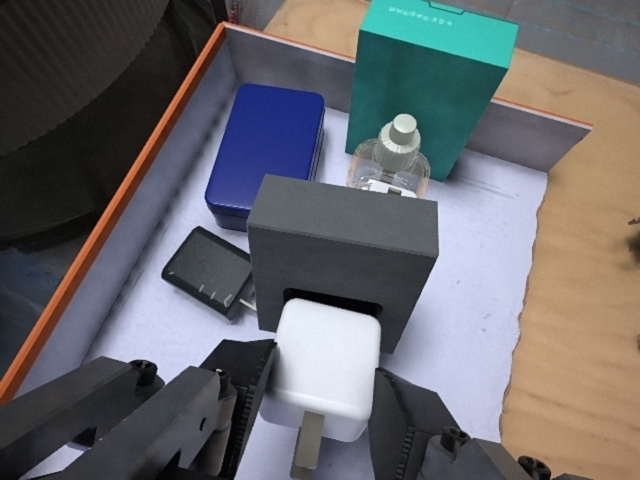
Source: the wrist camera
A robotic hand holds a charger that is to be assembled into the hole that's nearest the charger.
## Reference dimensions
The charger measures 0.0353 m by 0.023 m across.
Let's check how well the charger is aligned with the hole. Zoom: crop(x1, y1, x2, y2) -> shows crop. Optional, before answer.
crop(120, 150, 450, 480)
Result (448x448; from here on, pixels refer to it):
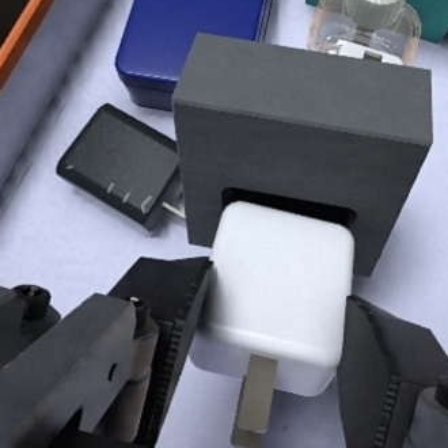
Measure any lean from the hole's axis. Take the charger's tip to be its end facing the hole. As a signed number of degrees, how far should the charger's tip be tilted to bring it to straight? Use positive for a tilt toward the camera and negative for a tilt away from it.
+6°
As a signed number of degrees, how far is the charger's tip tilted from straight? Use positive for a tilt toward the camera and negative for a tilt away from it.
-6°
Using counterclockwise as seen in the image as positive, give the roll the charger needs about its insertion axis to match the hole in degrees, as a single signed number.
5
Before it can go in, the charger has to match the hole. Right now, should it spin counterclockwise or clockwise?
counterclockwise
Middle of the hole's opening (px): (286, 220)
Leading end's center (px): (285, 232)
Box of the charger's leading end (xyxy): [225, 195, 351, 266]
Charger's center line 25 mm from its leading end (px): (269, 316)
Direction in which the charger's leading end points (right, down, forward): [0.17, -0.67, 0.72]
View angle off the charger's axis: 55°
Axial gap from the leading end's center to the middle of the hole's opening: 3.5 mm
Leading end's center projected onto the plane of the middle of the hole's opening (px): (287, 221)
